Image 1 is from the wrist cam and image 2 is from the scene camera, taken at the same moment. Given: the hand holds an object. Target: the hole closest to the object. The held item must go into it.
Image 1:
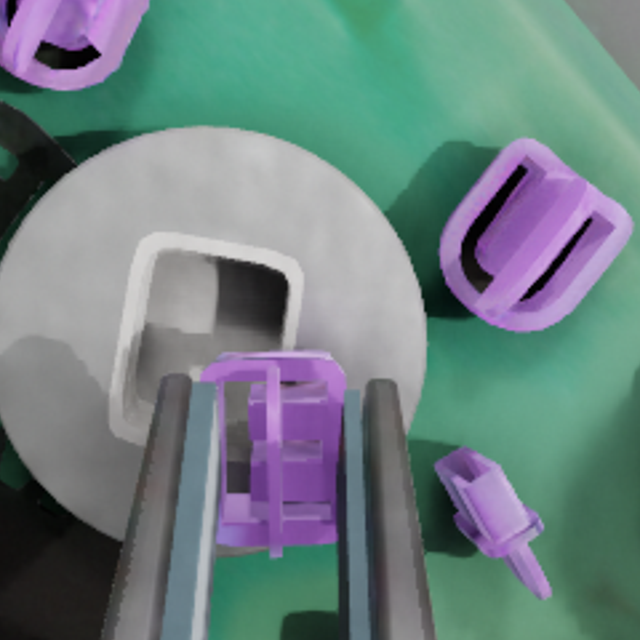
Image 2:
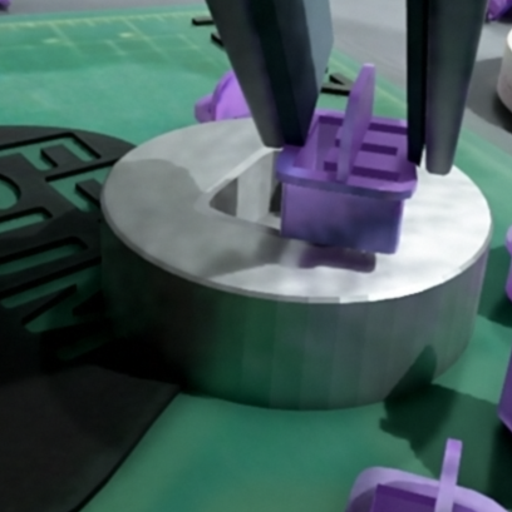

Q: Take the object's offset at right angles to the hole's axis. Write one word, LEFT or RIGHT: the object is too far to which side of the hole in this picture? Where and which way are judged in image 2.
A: RIGHT
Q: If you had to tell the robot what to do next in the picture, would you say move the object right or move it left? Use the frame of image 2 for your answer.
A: I'd say move it left.
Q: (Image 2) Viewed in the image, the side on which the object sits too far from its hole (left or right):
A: Right
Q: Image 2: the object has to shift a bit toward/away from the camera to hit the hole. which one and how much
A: away, 13.0 mm
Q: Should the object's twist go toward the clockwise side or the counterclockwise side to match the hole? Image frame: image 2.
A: clockwise
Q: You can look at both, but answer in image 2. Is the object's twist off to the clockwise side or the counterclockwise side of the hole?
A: counterclockwise
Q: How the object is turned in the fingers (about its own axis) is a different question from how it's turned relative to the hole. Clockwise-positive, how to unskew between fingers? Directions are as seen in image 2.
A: +3°
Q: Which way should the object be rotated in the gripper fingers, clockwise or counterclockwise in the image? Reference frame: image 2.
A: Clockwise
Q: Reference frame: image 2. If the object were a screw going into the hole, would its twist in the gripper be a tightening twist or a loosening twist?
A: It would be a loosening twist of 3 degrees.
